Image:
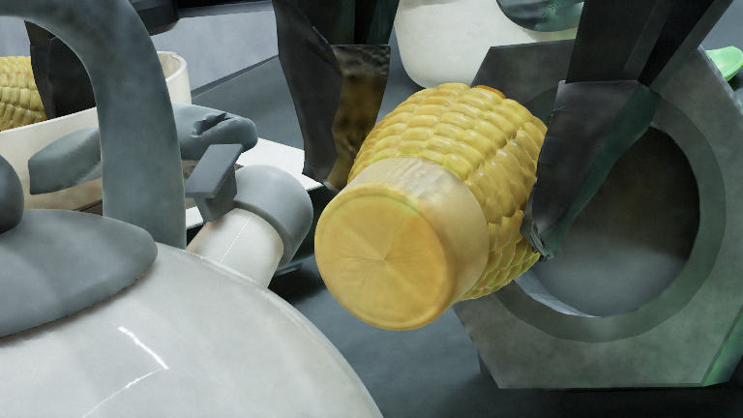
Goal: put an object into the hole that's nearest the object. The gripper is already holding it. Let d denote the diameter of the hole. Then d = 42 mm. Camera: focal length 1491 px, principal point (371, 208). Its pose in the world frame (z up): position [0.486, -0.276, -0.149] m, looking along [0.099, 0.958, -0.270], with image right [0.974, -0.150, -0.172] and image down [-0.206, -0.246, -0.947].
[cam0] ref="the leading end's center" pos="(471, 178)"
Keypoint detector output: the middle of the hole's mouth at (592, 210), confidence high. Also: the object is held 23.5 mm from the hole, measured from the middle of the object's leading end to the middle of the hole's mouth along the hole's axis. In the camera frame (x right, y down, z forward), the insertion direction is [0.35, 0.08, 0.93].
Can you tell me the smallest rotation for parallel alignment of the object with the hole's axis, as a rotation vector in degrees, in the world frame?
[-21, 14, 8]
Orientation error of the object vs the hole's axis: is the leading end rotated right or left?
right
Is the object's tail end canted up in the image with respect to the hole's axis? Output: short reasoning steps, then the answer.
Leading end at (471, 178)
30 mm back along its center line: (406, 239)
If it were straight, that would be at (420, 160)
The difference has a component of 76.3 px down in the image
At about 5.89 px/mm, that's 76.3 / 5.89 = 13.0 mm
Its tail end leans asin(13.0 / 30) = 26° that way, so its leading end points up in the image
Answer: no
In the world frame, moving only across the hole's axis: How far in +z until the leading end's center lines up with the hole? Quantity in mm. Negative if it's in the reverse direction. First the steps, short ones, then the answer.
Move right ≈ 17.8 mm, along [0.89, -0.46, -0.04]
Move down in the image ≈ 4.6 mm, along [-0.21, -0.33, -0.92]
z: 17.8 × -0.04 + 4.6 × -0.92 = -4.9 mm
Answer: -4.9
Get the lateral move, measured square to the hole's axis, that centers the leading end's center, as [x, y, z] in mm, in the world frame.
[14.8, -9.8, -4.9]
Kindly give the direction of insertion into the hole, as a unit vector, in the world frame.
[0.41, 0.82, -0.39]
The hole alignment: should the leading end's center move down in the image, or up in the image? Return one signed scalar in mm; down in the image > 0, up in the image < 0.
+4.6
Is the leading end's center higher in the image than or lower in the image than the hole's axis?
higher
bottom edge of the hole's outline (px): (593, 317)
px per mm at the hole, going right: 5.0
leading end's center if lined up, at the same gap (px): (565, 199)
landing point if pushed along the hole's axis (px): (504, 190)
